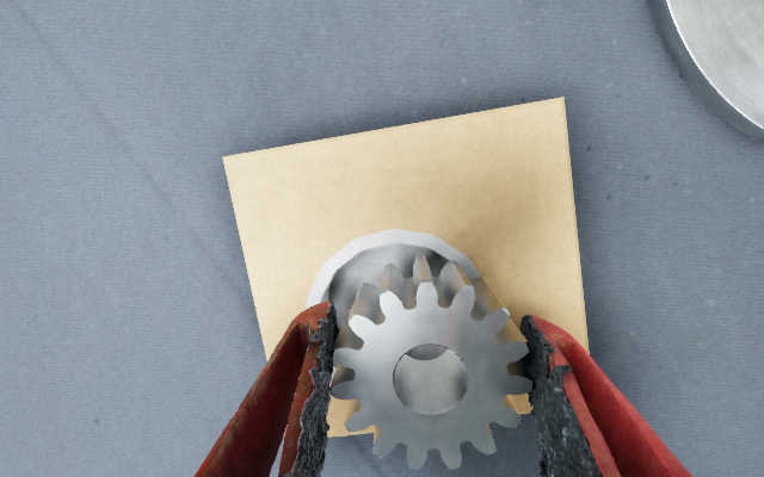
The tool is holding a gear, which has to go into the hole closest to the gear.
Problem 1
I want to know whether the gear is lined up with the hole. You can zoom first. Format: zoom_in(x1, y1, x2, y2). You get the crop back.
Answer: zoom_in(310, 67, 720, 477)
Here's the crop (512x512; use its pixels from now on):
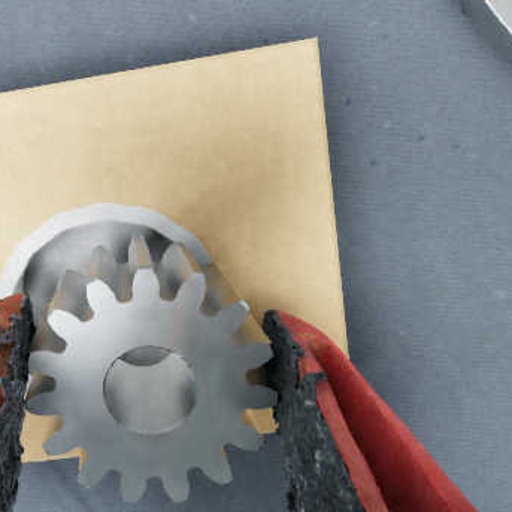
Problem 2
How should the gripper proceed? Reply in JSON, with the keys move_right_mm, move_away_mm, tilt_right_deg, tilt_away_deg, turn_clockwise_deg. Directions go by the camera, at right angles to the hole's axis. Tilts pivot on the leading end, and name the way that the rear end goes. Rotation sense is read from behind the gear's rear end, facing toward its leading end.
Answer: {"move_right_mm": -6.7, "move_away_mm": -2.4, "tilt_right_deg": 0, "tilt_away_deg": 0, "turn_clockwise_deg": 0}
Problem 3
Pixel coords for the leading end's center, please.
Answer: [142, 332]
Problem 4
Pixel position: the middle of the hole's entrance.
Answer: [110, 319]
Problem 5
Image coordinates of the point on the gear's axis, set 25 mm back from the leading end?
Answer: [150, 389]
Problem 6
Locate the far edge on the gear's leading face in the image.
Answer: [147, 424]
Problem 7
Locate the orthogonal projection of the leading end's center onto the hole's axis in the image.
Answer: [110, 323]
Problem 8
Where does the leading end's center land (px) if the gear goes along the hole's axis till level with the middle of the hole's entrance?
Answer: [141, 328]
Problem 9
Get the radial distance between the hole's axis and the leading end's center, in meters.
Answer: 0.007 m
